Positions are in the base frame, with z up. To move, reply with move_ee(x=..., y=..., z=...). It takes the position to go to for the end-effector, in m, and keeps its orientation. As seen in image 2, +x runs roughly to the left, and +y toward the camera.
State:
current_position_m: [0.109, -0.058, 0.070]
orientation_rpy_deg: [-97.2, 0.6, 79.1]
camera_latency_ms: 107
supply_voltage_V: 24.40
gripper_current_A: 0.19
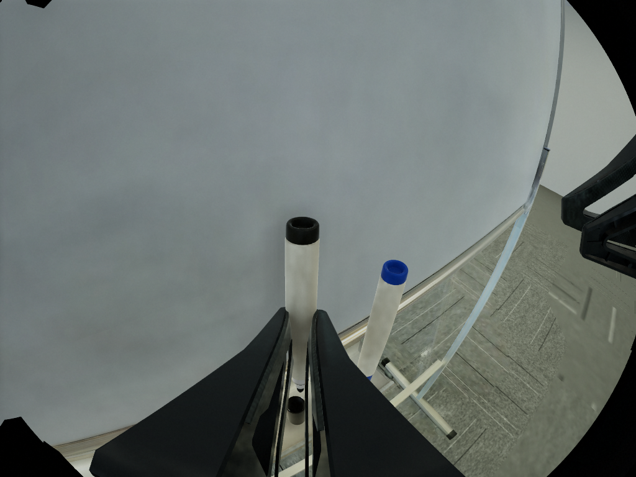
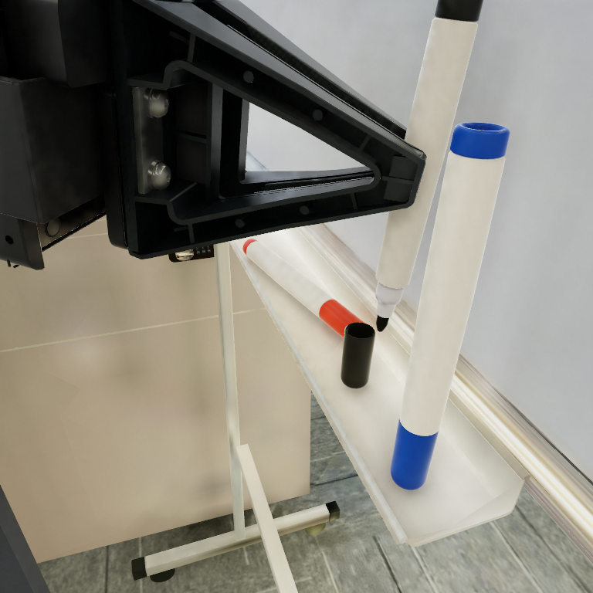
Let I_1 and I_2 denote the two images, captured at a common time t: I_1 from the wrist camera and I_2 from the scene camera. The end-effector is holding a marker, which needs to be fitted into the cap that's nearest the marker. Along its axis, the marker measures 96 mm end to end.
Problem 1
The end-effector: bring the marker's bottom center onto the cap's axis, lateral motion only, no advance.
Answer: move_ee(x=0.115, y=-0.061, z=0.070)
